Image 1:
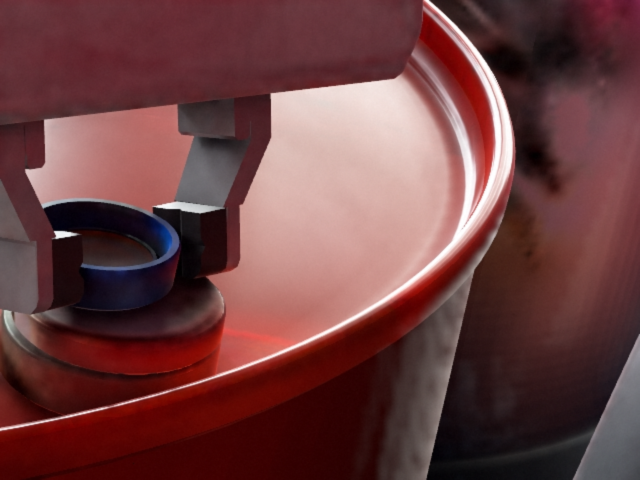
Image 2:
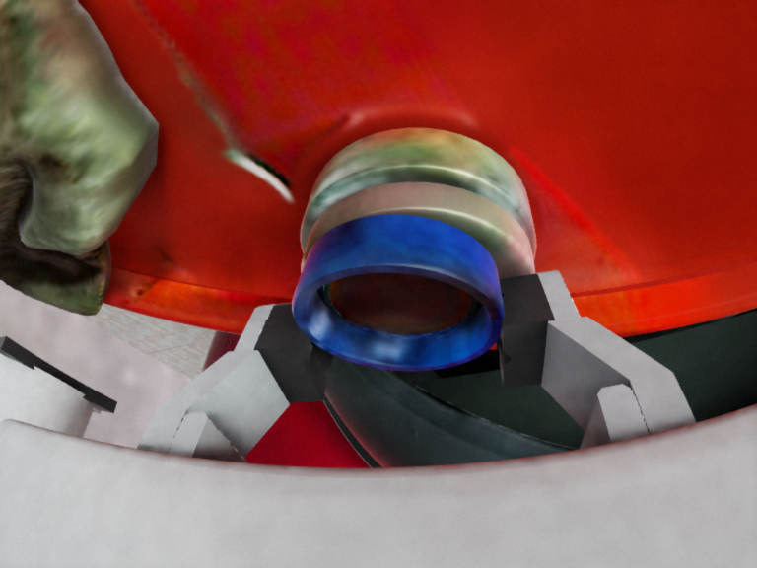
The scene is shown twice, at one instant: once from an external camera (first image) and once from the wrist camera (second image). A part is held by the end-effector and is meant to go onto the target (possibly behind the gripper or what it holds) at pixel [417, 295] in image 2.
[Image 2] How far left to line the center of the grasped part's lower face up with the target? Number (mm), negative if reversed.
-3.6
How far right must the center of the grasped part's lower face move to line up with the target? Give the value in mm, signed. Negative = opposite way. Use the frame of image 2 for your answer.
3.6
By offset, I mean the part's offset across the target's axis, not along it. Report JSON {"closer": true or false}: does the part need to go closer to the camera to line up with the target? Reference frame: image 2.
{"closer": false}
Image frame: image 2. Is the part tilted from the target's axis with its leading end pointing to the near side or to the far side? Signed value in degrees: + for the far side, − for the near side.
0.4
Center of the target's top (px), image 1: (121,292)
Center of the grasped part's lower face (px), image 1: (94,275)
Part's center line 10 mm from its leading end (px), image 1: (99,240)
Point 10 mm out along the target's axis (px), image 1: (126,257)
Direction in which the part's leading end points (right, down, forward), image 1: [-0.16, 0.89, 0.43]
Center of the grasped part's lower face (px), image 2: (401,279)
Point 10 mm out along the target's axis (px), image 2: (414,334)
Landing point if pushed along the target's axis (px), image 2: (401,273)
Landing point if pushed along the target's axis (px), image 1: (94,280)
